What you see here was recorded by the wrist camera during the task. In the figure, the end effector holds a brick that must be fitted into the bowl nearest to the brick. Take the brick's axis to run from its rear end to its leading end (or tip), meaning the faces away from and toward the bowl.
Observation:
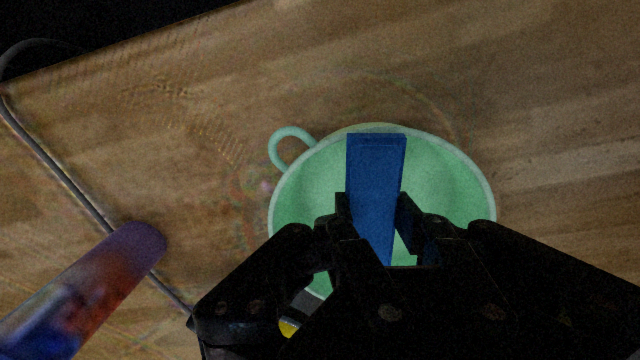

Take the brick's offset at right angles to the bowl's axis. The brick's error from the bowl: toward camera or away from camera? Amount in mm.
Toward camera, 28.0 mm.
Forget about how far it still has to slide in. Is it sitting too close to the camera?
Yes
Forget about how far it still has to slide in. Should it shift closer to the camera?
No
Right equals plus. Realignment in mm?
1.6 mm
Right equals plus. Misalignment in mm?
-1.6 mm
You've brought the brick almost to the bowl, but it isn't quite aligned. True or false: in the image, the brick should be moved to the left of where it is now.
False
